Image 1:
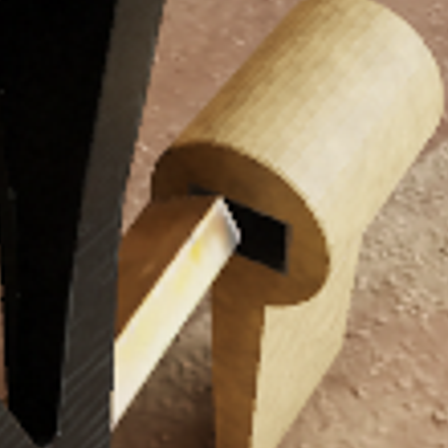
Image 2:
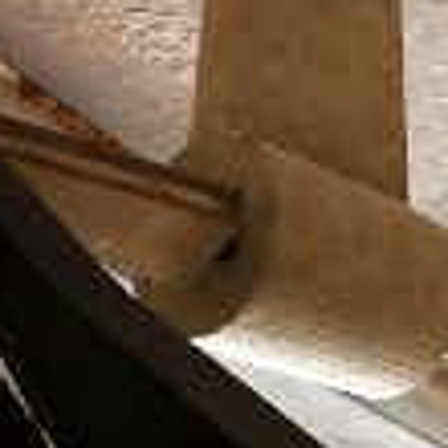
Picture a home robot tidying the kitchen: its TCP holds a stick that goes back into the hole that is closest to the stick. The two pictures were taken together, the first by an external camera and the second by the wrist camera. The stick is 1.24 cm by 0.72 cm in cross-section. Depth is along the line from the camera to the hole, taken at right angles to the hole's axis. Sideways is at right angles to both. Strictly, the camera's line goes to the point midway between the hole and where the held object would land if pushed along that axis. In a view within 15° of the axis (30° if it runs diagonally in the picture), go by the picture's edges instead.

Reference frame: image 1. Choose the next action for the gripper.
Tilt the stick's rear end 3 degrees left and 3 degrees away from the camera, pivoting on its leading end. Twist it 29 degrees clockwise, as seen from its rear end. Shift the stick 5.4 mm right. Then push it straight in.
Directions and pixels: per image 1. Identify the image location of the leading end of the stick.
(197, 216)
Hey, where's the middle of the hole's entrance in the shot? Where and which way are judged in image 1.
(238, 229)
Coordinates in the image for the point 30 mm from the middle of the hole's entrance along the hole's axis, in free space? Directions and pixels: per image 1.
(123, 375)
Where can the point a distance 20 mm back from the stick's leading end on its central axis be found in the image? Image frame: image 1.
(130, 312)
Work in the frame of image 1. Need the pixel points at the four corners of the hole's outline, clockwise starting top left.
(191, 184), (287, 224), (283, 273), (191, 234)
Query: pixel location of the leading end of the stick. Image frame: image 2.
(210, 236)
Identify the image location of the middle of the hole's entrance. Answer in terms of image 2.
(200, 232)
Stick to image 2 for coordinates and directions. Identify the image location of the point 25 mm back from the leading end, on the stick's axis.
(46, 189)
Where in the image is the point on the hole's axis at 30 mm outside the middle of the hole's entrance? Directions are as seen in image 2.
(19, 165)
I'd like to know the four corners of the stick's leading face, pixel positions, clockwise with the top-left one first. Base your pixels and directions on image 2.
(230, 184), (246, 227), (189, 289), (175, 246)
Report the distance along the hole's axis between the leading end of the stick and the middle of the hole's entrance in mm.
2.7 mm
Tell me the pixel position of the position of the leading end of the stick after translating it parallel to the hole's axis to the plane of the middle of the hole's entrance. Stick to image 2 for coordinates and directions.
(225, 242)
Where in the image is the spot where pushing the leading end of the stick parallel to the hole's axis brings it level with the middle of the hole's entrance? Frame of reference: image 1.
(206, 204)
